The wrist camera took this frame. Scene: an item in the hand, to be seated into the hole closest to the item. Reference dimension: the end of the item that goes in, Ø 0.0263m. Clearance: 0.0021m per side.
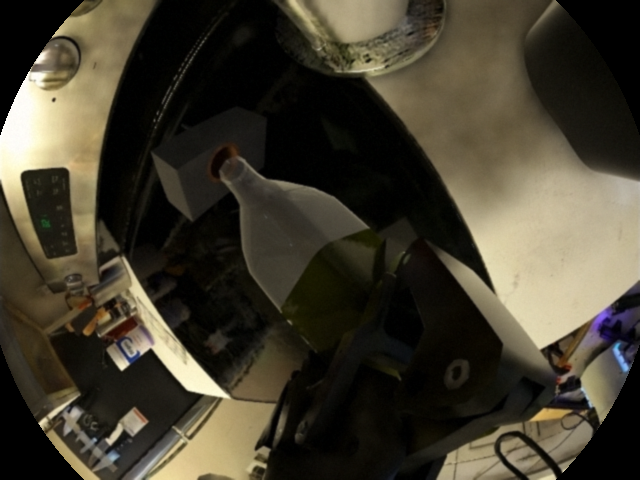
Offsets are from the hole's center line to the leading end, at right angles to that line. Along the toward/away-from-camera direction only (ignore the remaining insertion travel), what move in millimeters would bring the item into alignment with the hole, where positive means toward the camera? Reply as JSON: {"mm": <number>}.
{"mm": -4}
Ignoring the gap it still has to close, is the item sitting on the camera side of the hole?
Yes
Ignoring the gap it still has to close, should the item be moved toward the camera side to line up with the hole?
No
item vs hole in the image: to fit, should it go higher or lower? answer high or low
high
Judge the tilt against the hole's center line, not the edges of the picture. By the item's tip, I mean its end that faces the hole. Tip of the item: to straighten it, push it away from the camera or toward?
Toward
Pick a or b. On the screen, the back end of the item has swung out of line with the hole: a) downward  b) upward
a
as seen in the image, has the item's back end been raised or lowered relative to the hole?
it's been lowered.
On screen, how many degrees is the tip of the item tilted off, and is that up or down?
11°, up
